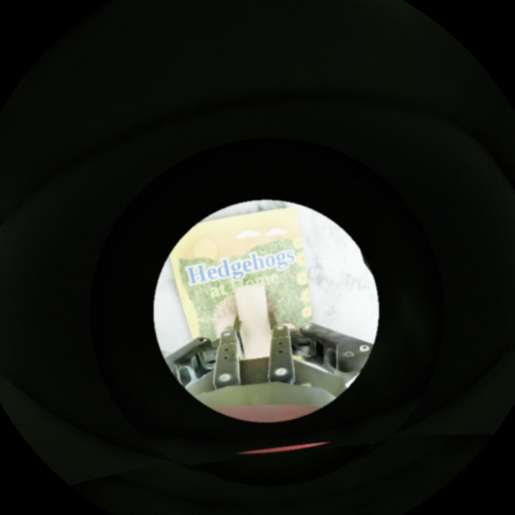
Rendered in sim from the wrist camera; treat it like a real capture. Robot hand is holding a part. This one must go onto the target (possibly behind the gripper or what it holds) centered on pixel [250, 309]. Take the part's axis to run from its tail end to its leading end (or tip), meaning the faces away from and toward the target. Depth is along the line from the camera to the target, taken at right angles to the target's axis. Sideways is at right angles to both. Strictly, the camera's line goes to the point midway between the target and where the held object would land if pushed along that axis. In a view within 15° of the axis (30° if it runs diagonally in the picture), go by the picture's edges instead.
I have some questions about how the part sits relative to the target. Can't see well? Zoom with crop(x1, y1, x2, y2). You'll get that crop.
crop(50, 110, 370, 430)
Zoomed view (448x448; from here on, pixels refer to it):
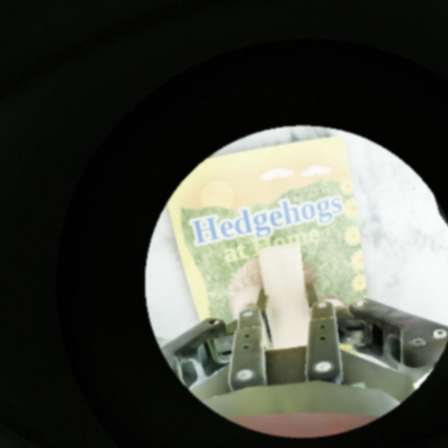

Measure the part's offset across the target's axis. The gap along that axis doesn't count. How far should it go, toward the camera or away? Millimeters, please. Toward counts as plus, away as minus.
+8 mm

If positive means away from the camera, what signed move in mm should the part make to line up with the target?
-8 mm

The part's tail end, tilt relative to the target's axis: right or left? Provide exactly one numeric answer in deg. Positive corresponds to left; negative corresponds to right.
+11

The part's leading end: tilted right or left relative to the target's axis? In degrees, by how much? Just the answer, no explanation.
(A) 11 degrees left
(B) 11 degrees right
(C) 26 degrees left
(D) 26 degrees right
B

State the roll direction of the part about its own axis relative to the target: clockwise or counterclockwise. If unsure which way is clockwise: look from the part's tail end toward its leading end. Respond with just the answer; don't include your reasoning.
Clockwise

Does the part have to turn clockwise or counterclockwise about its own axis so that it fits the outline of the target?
Counterclockwise

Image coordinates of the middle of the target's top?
(281, 279)

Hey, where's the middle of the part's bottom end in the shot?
(287, 297)

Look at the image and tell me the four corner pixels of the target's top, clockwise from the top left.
(160, 168), (344, 134), (372, 351), (227, 394)

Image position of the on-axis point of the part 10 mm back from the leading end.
(287, 304)

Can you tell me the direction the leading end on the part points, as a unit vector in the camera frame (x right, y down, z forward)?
[-0.01, -0.09, 1.00]

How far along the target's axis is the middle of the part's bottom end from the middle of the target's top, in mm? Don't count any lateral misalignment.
15 mm

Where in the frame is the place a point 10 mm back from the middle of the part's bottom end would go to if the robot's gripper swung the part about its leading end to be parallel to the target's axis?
(290, 303)

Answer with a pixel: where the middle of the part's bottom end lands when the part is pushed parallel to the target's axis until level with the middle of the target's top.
(283, 289)
